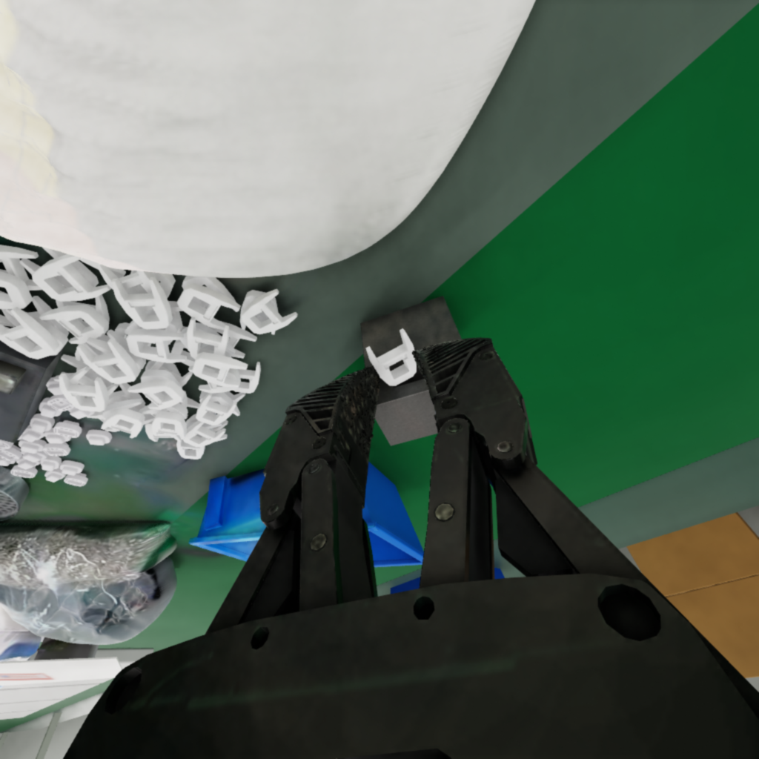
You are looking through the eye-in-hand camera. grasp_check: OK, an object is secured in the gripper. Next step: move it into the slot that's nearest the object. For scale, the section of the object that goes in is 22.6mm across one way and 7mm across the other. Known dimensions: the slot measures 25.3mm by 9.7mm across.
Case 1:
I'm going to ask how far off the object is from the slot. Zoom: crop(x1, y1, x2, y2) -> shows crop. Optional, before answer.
crop(350, 320, 470, 440)
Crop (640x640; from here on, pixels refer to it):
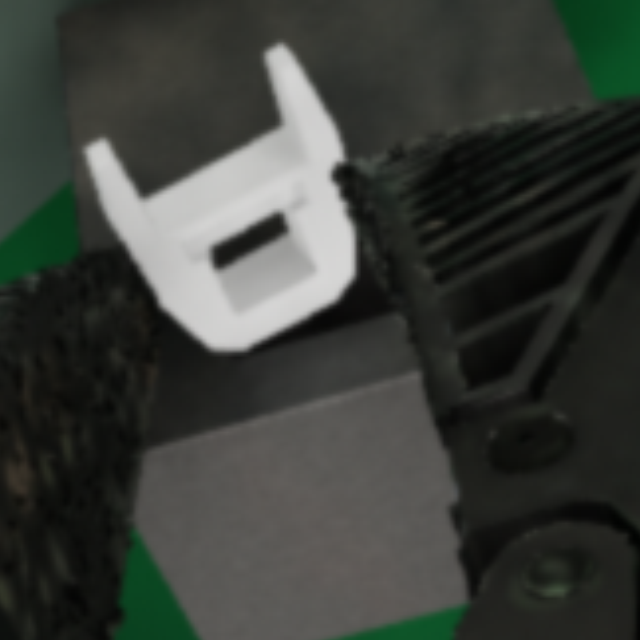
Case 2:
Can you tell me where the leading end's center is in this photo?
(277, 306)
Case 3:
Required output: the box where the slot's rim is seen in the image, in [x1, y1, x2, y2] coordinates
[207, 230, 453, 364]
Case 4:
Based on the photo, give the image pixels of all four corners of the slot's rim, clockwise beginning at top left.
(207, 298), (433, 230), (453, 295), (218, 364)
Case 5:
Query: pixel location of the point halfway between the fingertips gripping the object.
(233, 200)
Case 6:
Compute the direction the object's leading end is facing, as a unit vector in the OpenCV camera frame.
[0.30, 0.59, 0.75]
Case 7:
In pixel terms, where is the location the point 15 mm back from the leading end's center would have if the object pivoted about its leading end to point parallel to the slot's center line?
(237, 209)
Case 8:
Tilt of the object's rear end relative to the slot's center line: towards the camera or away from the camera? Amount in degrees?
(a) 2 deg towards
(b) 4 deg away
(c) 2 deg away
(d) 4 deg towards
d
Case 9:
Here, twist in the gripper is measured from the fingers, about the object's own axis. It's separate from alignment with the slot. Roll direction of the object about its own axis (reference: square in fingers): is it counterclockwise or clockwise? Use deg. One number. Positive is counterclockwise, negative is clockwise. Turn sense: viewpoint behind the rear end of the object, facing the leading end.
+15
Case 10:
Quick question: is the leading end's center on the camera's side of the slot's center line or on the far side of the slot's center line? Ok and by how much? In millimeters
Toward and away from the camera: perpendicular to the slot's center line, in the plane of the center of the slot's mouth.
0.2 mm to the camera's side
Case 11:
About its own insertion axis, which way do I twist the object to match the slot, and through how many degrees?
Clockwise, through 15 degrees.
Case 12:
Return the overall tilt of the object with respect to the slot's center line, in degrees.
4
